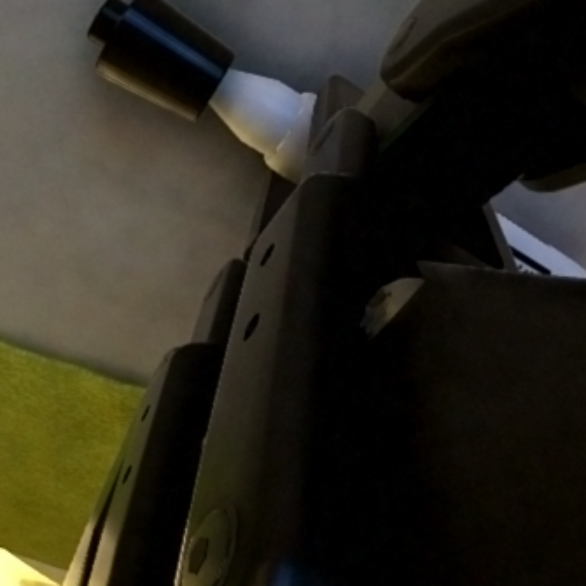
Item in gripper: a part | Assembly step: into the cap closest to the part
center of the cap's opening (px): (215, 87)
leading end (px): (218, 85)
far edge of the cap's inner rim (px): (213, 86)
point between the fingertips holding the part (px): (338, 149)
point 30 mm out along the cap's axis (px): (335, 161)
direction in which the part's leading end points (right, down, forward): [-0.81, -0.49, -0.33]

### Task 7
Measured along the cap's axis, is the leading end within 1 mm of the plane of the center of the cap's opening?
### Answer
yes
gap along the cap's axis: 0.3 mm
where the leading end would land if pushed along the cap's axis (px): (216, 84)

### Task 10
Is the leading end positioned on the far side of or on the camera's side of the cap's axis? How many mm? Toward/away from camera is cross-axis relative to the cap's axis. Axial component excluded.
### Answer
Unclear from this view: somewhere between 18.0 mm to the camera's side and 9.0 mm to the far side. I'd look again from closer, or from another side.

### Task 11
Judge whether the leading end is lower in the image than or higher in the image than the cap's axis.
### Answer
higher

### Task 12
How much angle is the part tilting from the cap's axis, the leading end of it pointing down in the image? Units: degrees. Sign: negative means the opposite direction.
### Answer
0
